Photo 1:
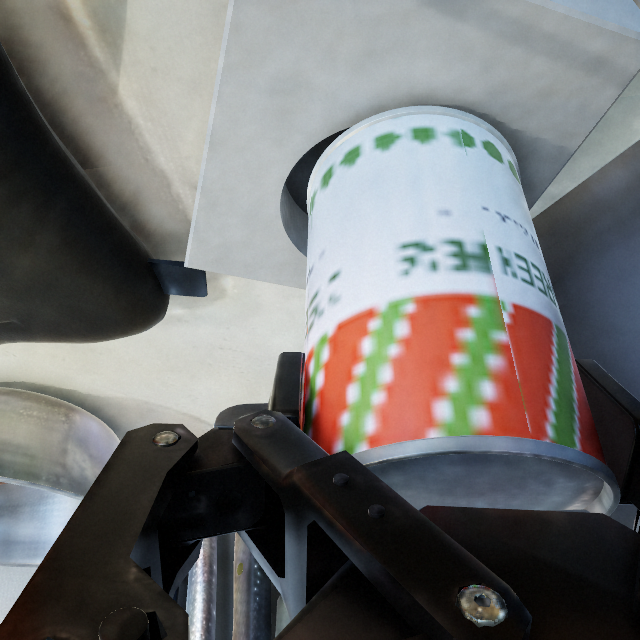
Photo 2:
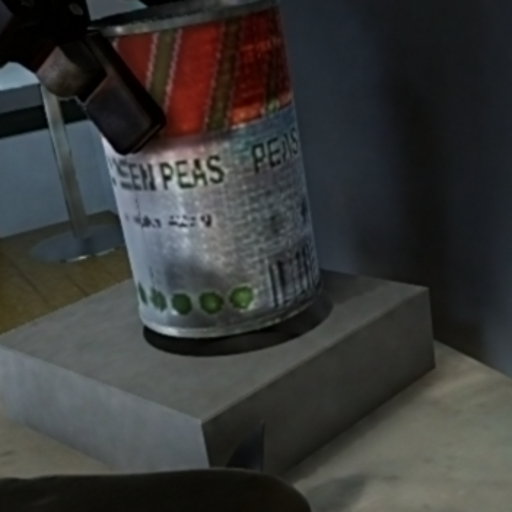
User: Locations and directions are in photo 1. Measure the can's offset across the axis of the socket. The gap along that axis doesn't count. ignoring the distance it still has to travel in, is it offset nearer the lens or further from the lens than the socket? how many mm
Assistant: nearer the lens, 5.7 mm
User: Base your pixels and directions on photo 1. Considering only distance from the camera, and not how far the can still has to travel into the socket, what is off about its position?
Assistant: It is too close to the camera
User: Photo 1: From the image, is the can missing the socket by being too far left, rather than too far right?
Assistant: No
